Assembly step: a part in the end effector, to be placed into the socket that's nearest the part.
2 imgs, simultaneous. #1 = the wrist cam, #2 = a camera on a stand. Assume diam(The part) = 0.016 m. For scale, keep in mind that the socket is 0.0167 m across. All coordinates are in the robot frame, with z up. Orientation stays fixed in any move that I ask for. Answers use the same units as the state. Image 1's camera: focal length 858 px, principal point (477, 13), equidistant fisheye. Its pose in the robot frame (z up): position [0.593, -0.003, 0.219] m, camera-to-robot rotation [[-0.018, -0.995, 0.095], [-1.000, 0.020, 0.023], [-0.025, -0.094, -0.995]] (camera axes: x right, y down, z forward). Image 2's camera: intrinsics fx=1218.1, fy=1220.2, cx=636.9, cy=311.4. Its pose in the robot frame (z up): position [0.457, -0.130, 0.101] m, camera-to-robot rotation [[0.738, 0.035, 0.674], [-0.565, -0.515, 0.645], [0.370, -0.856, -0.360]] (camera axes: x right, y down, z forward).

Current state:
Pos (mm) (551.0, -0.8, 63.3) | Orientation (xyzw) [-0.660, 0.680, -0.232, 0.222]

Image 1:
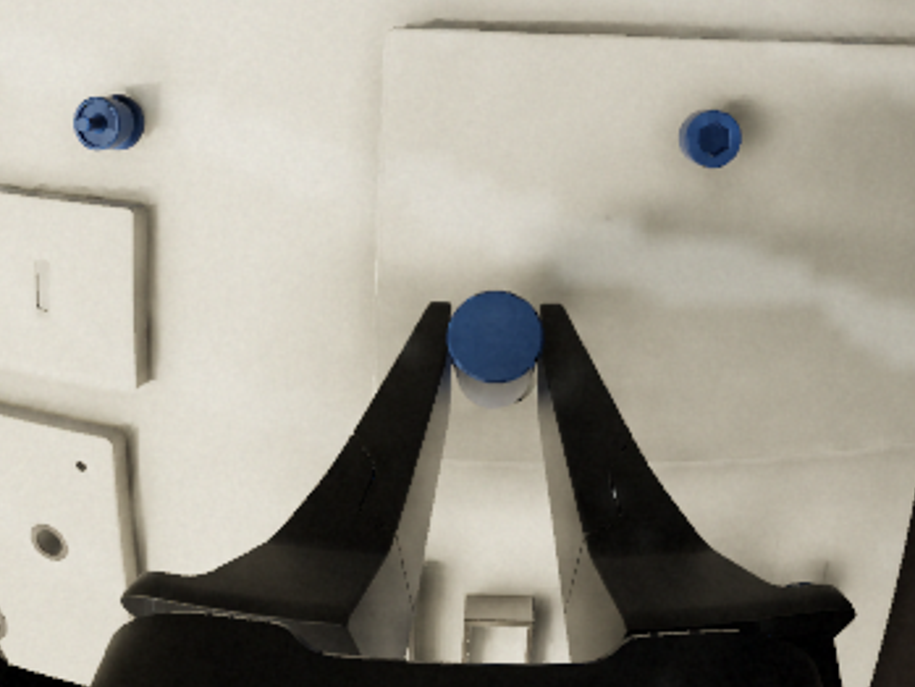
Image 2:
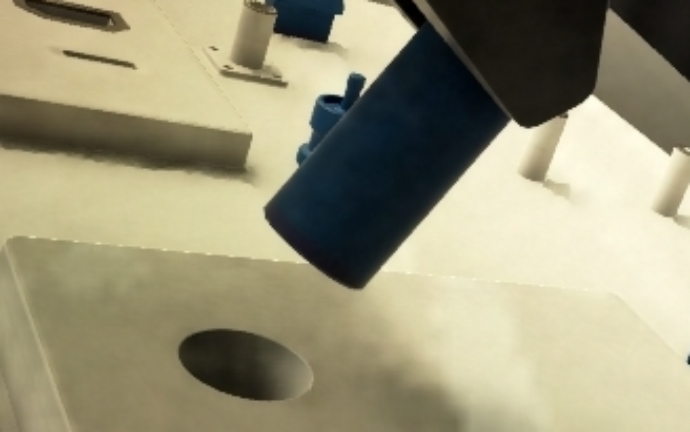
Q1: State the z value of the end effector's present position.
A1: 63.3
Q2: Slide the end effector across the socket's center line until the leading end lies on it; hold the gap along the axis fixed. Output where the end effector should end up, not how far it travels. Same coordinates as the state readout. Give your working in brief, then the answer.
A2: Now at (551.0, -0.8, 63.3)
Move by (-5.3, -2.1, 0.0)
x: 551.0 - 5.3 = 545.7
y: -0.8 - 2.1 = -2.9
z: 63.3 + 0.0 = 63.3
=> (545.7, -2.9, 63.3)
